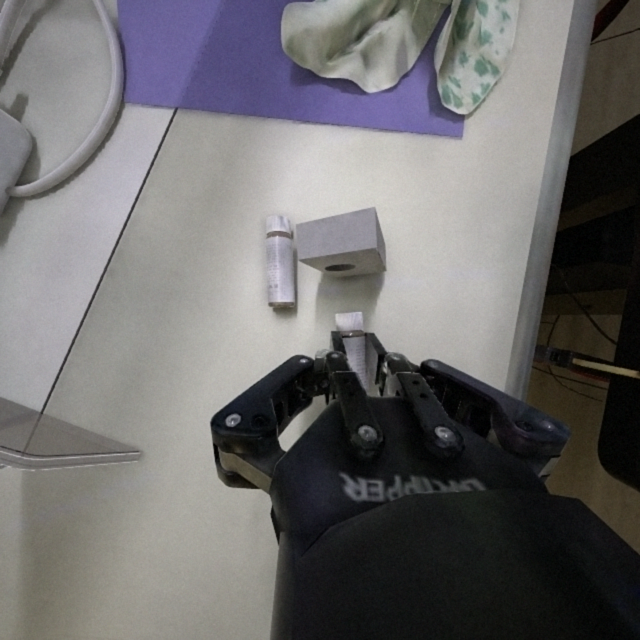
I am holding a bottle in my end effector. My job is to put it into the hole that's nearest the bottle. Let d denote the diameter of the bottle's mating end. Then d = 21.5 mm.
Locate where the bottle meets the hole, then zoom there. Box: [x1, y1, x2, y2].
[280, 250, 440, 410]
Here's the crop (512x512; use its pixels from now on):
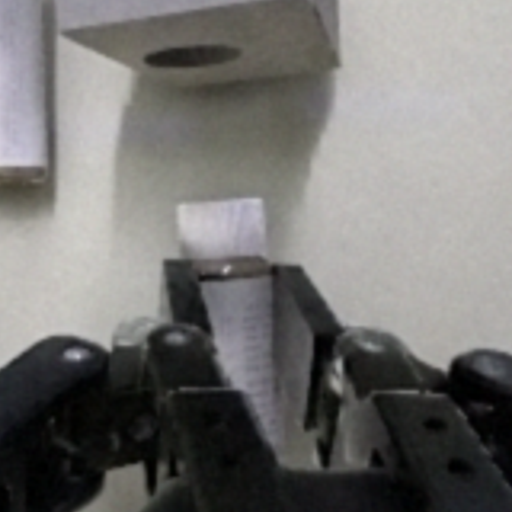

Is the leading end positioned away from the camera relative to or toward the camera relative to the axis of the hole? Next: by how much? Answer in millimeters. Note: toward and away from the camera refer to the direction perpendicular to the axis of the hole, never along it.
Unclear from this view: probably between 0 mm and 16 mm away. I'd look again from closer, or from another side.

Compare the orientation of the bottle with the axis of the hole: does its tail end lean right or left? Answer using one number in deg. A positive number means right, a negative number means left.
1
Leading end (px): (219, 202)
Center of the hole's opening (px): (192, 57)
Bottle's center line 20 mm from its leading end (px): (225, 282)
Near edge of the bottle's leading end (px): (220, 200)
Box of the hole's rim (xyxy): [142, 45, 242, 67]
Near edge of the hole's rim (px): (191, 46)
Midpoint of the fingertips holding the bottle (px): (228, 300)
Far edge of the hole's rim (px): (193, 67)
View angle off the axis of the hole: 78°
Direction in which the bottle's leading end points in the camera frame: [-0.07, -1.00, 0.01]
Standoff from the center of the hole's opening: 35 mm
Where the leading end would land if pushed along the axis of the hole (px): (212, 61)
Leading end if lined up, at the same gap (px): (199, 203)
